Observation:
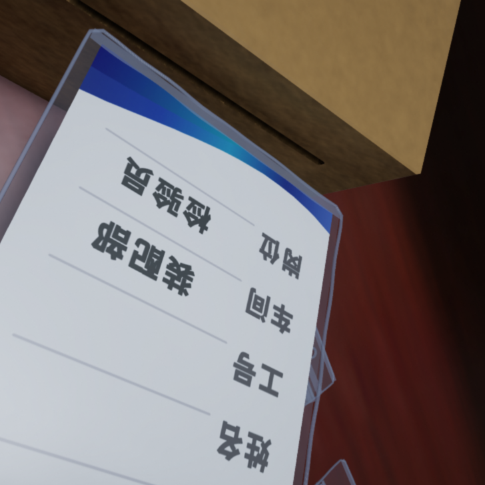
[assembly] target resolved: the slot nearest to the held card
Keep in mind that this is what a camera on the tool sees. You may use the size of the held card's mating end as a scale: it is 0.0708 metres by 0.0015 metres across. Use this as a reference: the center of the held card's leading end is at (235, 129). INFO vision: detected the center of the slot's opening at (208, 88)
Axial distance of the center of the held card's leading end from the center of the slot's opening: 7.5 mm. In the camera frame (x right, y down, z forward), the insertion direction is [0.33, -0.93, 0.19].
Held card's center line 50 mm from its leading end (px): (171, 354)
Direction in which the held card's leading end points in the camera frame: [0.29, -0.87, 0.40]
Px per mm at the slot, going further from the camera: 2.8
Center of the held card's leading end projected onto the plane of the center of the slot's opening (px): (245, 99)
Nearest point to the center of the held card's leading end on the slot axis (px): (197, 118)
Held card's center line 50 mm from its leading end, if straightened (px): (159, 357)

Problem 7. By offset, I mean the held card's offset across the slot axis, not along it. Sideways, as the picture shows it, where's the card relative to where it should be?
Too far right

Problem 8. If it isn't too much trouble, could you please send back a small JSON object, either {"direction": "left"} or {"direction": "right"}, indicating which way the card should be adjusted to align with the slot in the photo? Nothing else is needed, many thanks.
{"direction": "left"}

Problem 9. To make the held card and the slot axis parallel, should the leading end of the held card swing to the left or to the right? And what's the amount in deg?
Right, 1 deg

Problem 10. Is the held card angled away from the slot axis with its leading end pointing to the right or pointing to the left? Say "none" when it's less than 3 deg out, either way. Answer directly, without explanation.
none

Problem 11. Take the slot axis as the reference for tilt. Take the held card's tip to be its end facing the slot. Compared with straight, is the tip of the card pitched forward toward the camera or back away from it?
The tip is pitched back away from the camera.

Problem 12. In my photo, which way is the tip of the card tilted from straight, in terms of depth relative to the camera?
Away from the camera

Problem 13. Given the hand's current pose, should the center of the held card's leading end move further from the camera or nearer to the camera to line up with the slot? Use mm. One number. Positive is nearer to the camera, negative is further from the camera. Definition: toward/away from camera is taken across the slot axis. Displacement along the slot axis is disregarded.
-0.5

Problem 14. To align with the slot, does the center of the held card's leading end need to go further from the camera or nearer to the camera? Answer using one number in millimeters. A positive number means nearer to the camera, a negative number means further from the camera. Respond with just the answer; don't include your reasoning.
-0.5

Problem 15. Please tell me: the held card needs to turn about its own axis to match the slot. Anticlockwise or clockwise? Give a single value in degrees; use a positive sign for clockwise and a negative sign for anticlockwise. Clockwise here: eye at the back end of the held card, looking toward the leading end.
-1
